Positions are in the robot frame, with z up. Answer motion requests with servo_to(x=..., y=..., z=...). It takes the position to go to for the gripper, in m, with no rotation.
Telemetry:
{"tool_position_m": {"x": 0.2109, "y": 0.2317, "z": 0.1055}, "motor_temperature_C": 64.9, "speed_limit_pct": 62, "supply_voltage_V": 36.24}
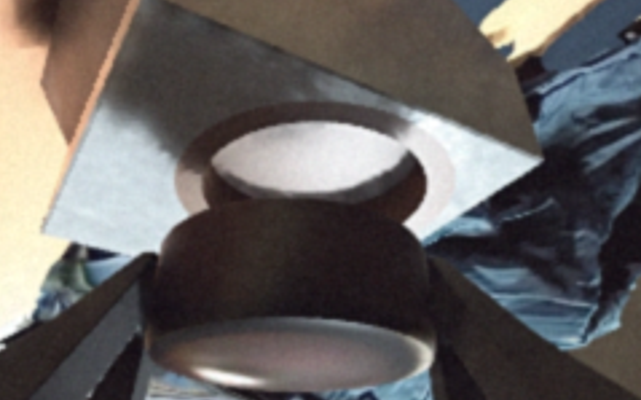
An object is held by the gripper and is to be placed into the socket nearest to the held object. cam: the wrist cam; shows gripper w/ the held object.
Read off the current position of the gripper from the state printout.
{"x": 0.2109, "y": 0.2317, "z": 0.1055}
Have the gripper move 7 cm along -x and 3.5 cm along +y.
servo_to(x=0.1409, y=0.2667, z=0.1055)
